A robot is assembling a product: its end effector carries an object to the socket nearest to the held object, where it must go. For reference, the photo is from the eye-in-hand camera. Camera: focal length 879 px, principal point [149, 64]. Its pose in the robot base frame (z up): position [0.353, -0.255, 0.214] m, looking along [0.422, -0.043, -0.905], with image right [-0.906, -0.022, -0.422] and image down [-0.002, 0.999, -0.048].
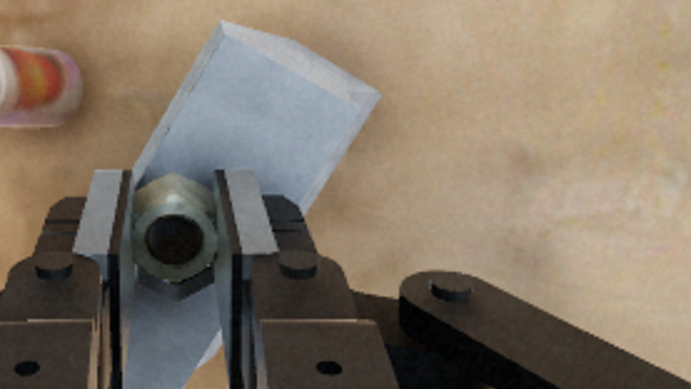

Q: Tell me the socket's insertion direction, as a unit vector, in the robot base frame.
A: [0.40, -0.26, -0.88]
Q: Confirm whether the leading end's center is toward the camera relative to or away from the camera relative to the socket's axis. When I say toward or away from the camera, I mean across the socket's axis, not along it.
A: toward
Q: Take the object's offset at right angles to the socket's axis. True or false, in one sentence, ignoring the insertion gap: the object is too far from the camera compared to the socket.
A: False, it is not too far from the camera.
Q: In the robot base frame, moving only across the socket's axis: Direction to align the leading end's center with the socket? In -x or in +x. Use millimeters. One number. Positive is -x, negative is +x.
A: -0.3
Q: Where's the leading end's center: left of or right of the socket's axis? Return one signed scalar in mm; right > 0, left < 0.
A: -0.4
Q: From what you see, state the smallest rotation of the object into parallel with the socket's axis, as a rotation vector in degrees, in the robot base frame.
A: [4, 0, 2]
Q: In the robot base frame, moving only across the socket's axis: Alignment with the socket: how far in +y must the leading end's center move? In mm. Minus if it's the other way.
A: 10.4
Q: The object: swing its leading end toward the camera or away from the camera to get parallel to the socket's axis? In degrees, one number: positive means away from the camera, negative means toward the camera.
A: 4
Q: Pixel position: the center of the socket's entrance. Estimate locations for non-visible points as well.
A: [176, 258]
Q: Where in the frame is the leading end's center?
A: [173, 212]
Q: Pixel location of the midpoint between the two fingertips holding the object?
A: [174, 236]
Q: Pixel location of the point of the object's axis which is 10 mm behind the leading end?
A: [174, 238]
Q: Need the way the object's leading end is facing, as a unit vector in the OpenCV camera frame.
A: [0.02, -0.28, 0.96]
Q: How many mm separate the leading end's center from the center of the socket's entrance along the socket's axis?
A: 3.9 mm
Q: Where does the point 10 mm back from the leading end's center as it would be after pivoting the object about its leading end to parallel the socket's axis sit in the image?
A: [174, 235]
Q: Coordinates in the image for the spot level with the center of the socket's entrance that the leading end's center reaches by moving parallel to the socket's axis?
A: [173, 204]
